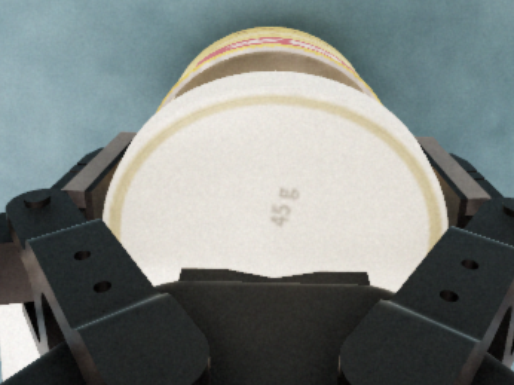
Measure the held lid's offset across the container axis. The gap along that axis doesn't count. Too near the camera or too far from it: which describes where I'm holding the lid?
Too far from it.

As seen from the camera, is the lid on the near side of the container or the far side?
far

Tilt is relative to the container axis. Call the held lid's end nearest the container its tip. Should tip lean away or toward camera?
away

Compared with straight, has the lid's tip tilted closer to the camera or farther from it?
Closer to the camera.
